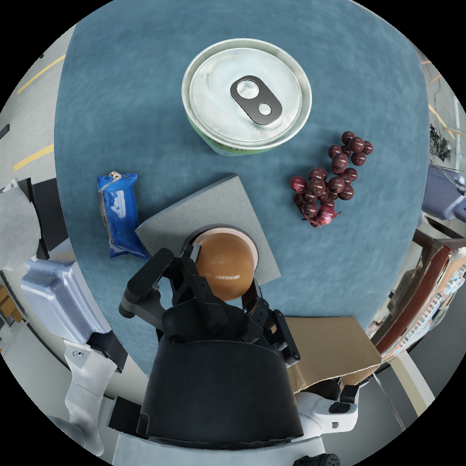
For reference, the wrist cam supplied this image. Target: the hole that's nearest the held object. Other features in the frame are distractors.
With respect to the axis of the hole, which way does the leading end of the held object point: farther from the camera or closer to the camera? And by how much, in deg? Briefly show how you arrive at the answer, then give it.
Leading end at (223, 260)
50 mm back along its center line: (222, 286)
If it were straight, that would be at (224, 288)
The difference has a component of 1.9 px closer to the camera
At about 0.8 px/mm, that's 1.9 / 0.8 = 2.4 mm
Its back end leans asin(2.4 / 50) = 3° that way, so its leading end points farther from the camera
=> farther, 3 degrees

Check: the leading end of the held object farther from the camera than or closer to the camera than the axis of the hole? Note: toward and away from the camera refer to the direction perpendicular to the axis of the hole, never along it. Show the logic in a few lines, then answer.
Leading end at (223, 260), hole at (219, 261)
Gap along the axis ≈ 4.2 mm
Pushed straight in, it lands at (223, 258)
Its miss has a component of 2.8 px closer to the camera
Scale that way ≈ 0.71 px/mm
Offset = 2.8 / 0.71 = 3.9 mm
=> closer

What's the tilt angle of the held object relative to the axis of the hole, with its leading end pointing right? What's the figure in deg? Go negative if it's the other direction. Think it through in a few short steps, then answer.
Leading end at (223, 260)
50 mm back along its center line: (222, 286)
If it were straight, that would be at (224, 288)
The difference has a component of 1.4 px left
At about 1.07 px/mm, that's 1.4 / 1.07 = 1.3 mm
Its back end leans asin(1.3 / 50) = 1° that way, so its leading end points right
=> 1
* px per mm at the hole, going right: 0.8
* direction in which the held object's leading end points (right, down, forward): [-0.04, -0.36, 0.93]
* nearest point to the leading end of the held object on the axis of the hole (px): (219, 262)
